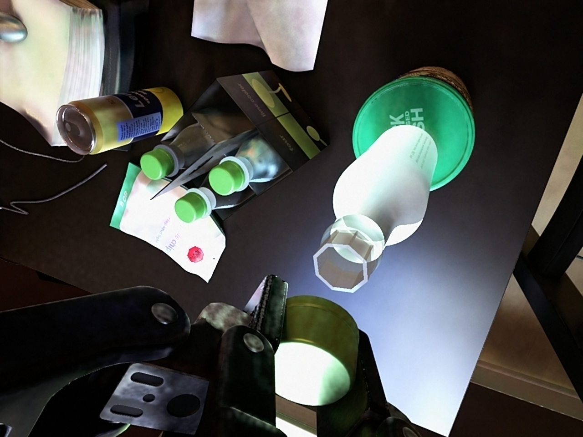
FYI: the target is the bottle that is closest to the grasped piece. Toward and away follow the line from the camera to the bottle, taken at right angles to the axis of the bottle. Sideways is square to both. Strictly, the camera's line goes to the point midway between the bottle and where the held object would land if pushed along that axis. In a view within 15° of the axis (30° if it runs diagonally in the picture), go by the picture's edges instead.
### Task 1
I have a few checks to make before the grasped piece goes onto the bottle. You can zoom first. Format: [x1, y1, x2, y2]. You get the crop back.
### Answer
[180, 140, 420, 380]
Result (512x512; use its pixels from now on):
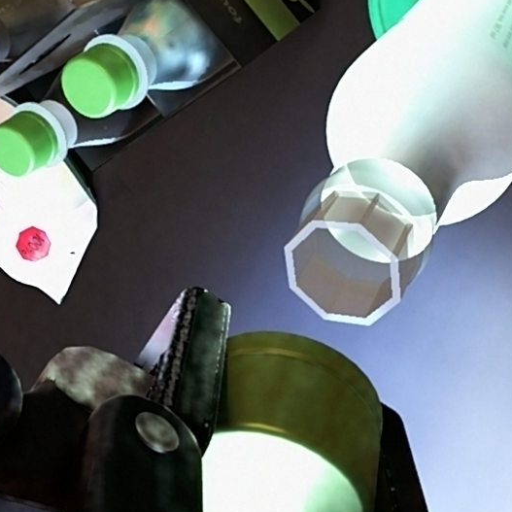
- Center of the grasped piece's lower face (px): (284, 404)
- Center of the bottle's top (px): (341, 273)
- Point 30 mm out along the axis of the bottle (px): (278, 381)
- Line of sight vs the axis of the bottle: 37 degrees
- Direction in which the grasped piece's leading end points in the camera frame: [0.22, -0.50, 0.84]
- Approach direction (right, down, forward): [0.41, -0.41, 0.81]
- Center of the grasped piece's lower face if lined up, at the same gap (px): (270, 397)
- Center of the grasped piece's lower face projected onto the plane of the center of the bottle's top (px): (352, 278)
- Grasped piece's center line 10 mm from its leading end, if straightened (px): (256, 454)
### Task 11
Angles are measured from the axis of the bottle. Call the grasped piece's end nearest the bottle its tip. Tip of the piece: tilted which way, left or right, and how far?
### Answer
12° to the left
